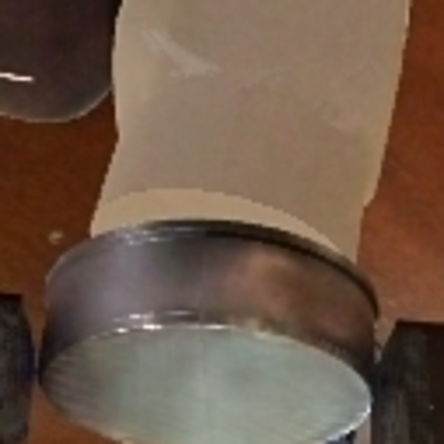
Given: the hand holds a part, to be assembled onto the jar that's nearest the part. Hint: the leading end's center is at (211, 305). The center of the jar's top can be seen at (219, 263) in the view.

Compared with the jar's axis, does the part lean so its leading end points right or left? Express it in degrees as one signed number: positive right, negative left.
-8
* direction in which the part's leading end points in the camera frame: [0.05, -0.73, 0.68]

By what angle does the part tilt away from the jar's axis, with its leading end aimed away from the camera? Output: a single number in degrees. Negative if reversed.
2
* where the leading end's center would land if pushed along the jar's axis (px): (224, 248)
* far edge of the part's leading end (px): (196, 372)

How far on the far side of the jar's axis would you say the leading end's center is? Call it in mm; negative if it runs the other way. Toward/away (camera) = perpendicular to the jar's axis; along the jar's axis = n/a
-4.7
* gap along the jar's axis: 8.3 mm
